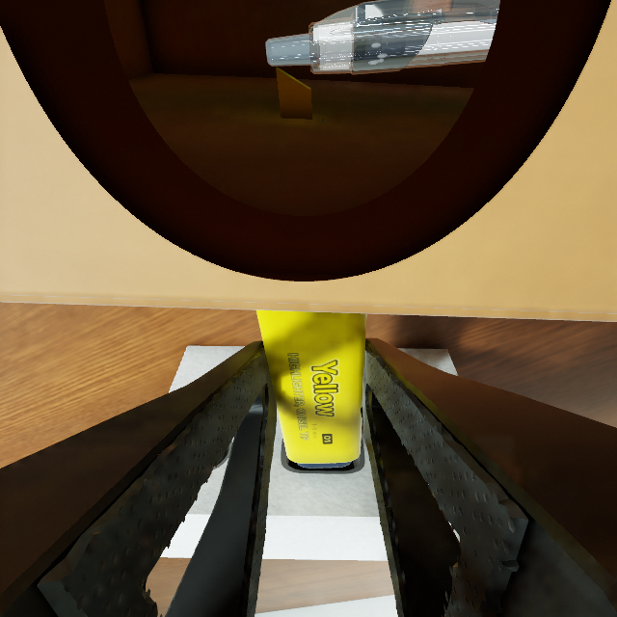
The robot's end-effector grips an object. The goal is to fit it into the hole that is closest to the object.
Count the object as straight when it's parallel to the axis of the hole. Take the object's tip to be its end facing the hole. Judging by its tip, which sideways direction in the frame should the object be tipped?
Left
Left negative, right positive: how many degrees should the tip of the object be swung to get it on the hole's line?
-4°
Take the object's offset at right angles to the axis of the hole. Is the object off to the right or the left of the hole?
It's off to the right.
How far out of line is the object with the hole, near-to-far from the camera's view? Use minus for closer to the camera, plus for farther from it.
-3.0 mm
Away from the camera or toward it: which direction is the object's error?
Toward the camera.
